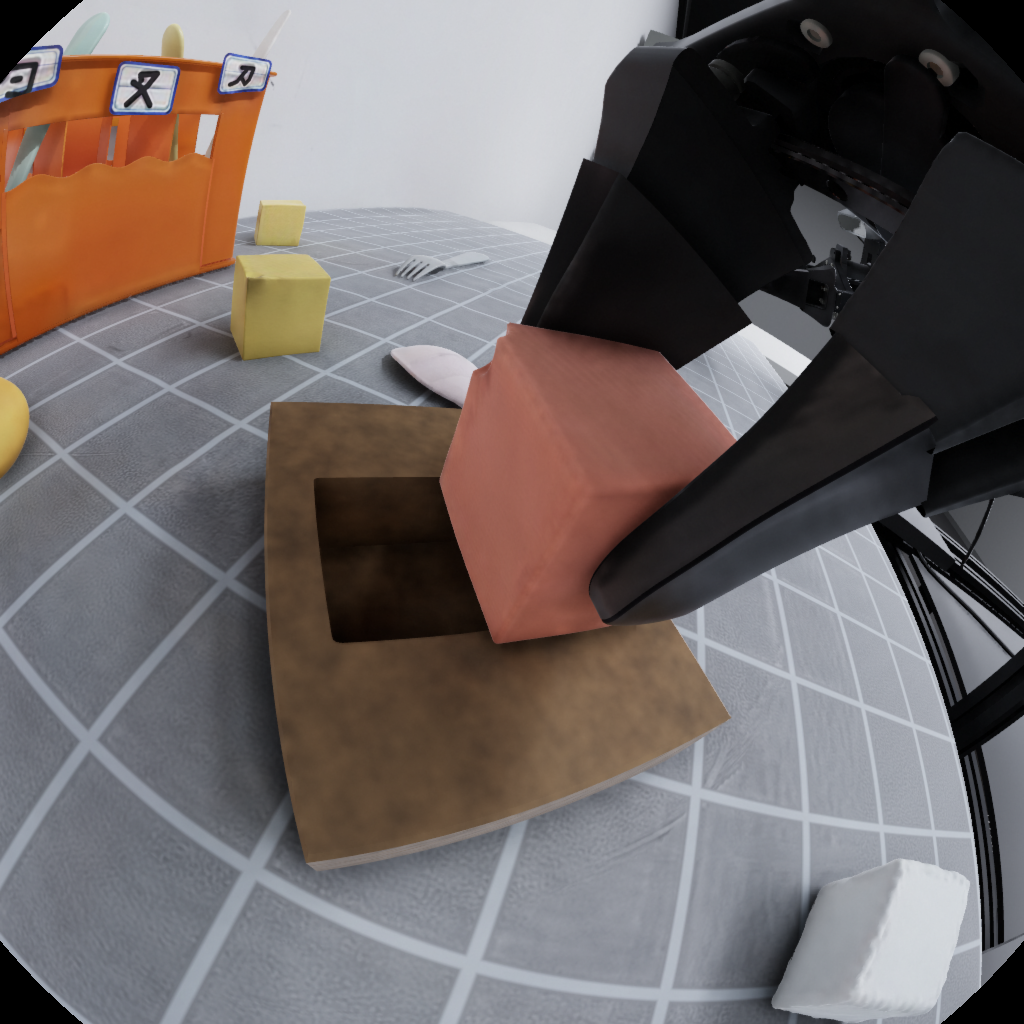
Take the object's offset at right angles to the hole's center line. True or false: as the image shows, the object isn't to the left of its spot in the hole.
True
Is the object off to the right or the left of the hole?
It's off to the right.
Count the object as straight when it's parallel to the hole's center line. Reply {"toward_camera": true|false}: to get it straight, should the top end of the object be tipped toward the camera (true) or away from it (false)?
{"toward_camera": false}
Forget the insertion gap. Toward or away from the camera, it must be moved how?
Toward the camera
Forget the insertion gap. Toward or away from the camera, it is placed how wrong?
Too far away from the camera
